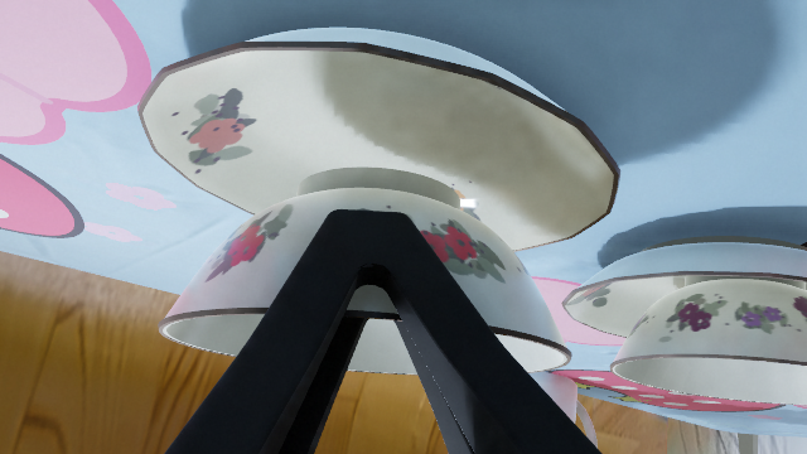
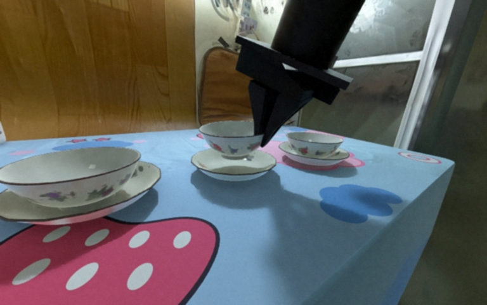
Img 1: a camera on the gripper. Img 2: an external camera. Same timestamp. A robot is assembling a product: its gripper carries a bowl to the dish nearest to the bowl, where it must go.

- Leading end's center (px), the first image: [379, 199]
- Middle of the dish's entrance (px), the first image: [377, 181]
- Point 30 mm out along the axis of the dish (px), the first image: [357, 298]
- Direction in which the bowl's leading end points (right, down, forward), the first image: [0.06, -0.95, 0.31]
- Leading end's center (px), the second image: [235, 154]
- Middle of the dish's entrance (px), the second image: [234, 157]
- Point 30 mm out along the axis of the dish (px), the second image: [235, 136]
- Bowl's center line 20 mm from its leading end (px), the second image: [235, 140]
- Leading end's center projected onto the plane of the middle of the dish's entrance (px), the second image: [235, 158]
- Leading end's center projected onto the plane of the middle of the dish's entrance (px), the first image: [382, 179]
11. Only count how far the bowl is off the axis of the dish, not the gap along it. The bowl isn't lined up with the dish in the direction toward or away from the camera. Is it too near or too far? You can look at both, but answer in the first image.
Too near
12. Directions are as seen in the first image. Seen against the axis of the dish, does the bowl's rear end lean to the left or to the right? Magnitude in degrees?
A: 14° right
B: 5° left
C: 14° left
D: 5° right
D
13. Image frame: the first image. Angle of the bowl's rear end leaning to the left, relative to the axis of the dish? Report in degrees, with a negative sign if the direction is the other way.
-5
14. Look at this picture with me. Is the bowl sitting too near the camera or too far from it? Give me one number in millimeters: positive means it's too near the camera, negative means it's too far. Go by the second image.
+1.9 mm
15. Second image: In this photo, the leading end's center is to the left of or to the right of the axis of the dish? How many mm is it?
1.4 mm right
